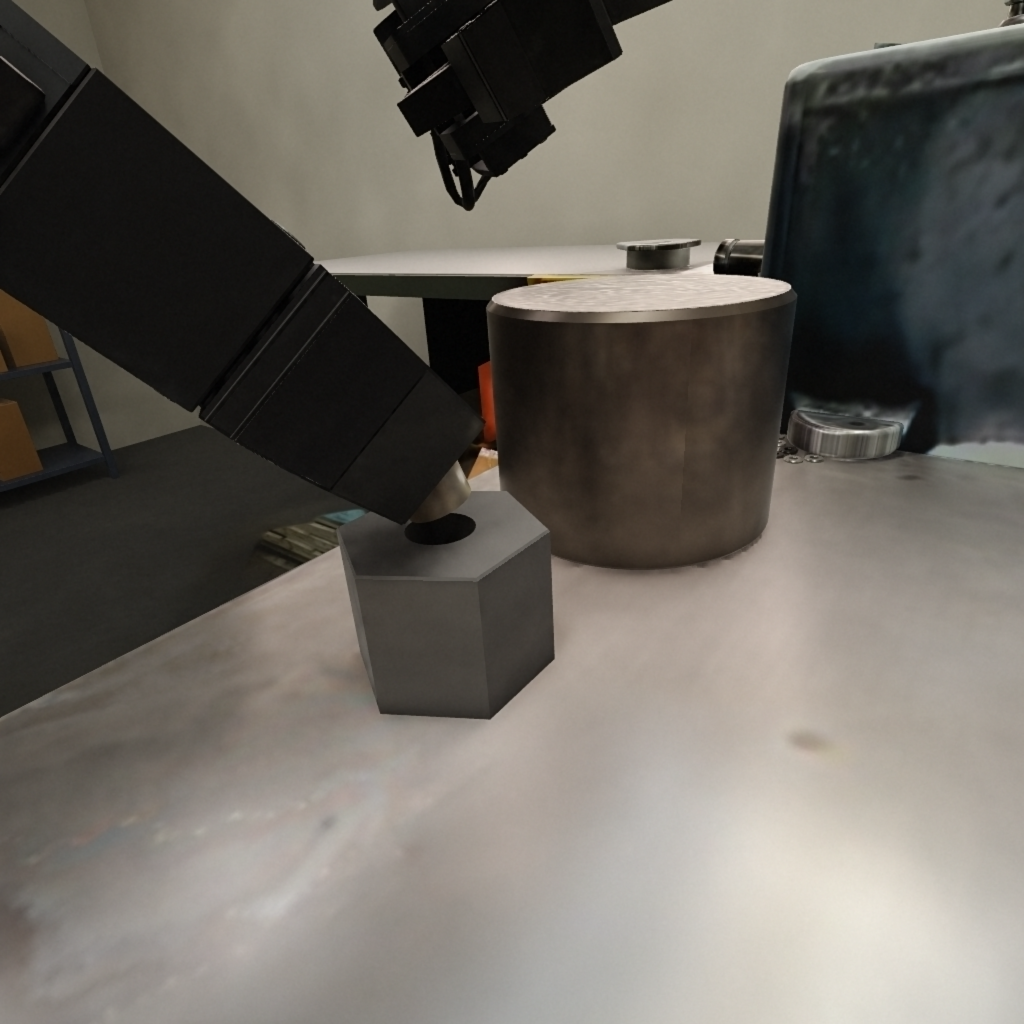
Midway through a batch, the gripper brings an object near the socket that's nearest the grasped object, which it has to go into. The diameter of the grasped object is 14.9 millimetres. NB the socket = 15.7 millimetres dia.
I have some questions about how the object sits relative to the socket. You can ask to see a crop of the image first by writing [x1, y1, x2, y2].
[380, 440, 500, 560]
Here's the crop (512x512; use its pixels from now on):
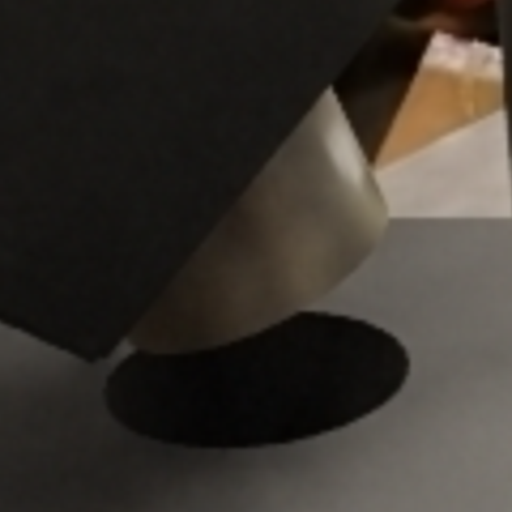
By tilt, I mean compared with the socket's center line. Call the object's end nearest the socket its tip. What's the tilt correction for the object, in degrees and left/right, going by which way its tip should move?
19° left
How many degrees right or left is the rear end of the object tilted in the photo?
19° left.
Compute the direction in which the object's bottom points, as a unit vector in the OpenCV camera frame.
[0.37, 0.81, 0.46]
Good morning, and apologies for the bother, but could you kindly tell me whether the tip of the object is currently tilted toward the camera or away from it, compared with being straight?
Away
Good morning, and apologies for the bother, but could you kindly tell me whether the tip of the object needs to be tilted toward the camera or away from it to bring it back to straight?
Toward
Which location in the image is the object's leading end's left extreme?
[119, 324]
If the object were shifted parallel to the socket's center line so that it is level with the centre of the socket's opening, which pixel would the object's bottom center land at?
[266, 373]
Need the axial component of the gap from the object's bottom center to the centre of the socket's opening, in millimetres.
6
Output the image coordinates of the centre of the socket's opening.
[257, 376]
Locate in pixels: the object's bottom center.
[253, 265]
